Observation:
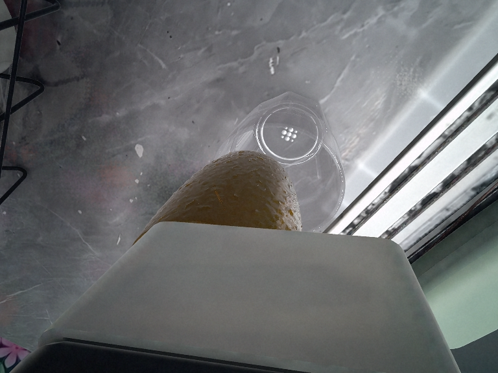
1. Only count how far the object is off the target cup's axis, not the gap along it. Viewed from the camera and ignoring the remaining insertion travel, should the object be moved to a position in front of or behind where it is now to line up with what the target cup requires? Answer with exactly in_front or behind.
behind
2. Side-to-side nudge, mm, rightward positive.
14.1 mm
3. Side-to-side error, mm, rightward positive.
-14.1 mm
